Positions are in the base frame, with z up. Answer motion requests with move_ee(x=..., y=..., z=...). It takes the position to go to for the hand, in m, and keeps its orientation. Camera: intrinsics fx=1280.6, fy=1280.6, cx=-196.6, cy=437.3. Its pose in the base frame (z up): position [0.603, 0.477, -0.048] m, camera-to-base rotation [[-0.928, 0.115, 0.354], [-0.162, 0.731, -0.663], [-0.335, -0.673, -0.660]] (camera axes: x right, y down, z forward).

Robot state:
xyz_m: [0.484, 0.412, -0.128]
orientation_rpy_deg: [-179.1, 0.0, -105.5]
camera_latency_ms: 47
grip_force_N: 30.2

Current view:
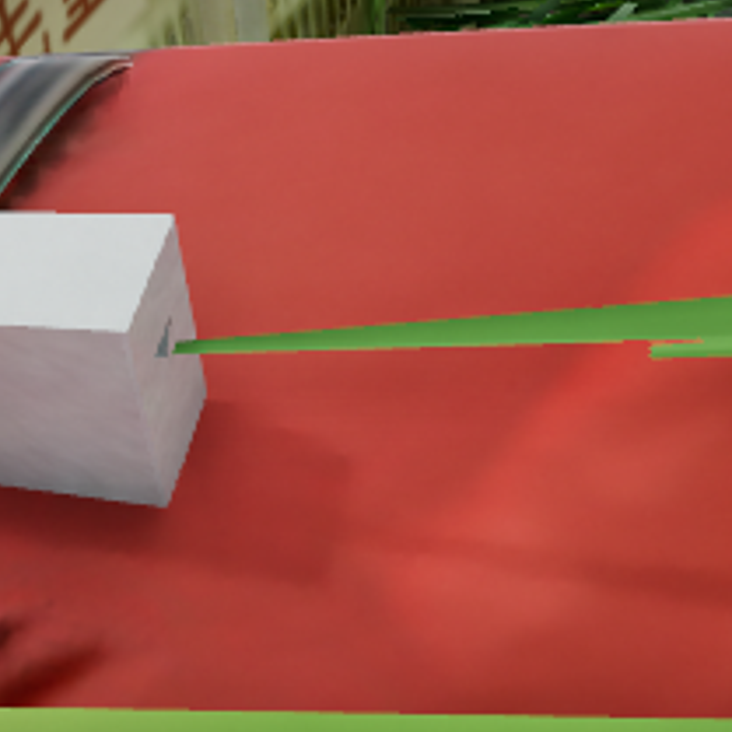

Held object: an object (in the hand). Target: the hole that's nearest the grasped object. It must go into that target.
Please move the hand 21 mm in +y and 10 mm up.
move_ee(x=0.484, y=0.433, z=-0.118)
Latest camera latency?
47 ms
